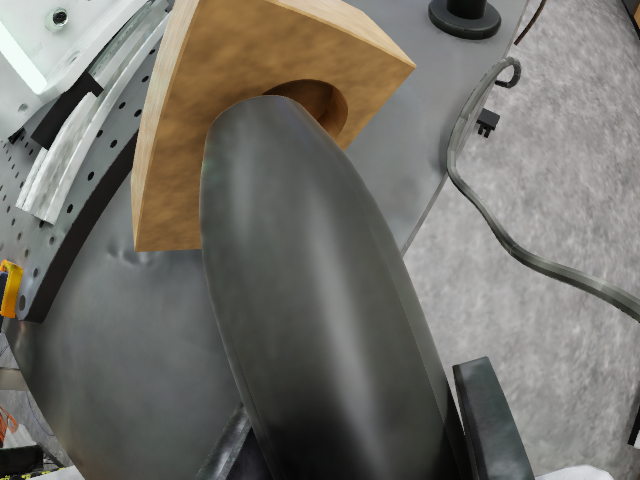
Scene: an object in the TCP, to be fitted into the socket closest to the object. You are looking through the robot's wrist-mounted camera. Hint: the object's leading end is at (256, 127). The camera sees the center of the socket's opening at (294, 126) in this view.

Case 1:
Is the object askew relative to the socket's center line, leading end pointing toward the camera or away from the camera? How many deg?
Toward, 8.3°

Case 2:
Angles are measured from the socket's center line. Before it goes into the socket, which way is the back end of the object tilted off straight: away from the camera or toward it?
The back end is tilted 8.3° away from the camera.

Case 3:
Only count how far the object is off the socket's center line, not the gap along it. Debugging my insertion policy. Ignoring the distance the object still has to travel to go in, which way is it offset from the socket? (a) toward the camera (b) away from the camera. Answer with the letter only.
a

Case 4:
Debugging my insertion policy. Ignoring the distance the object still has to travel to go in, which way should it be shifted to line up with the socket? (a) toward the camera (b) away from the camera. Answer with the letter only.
b

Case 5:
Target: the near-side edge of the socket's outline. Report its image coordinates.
(280, 84)

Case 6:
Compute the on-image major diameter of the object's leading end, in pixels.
103 px

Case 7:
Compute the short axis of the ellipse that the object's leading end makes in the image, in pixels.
61 px

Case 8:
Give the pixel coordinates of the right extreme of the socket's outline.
(347, 107)

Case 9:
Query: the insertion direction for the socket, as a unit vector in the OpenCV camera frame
[-0.34, -0.86, 0.39]

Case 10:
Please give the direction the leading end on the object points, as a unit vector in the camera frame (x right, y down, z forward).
[-0.33, -0.91, 0.25]

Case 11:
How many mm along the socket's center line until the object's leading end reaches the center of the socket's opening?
4.5 mm

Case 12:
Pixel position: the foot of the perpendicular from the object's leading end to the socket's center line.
(299, 137)

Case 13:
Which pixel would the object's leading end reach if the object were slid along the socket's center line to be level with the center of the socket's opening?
(252, 115)

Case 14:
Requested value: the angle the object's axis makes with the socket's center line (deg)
8.5°
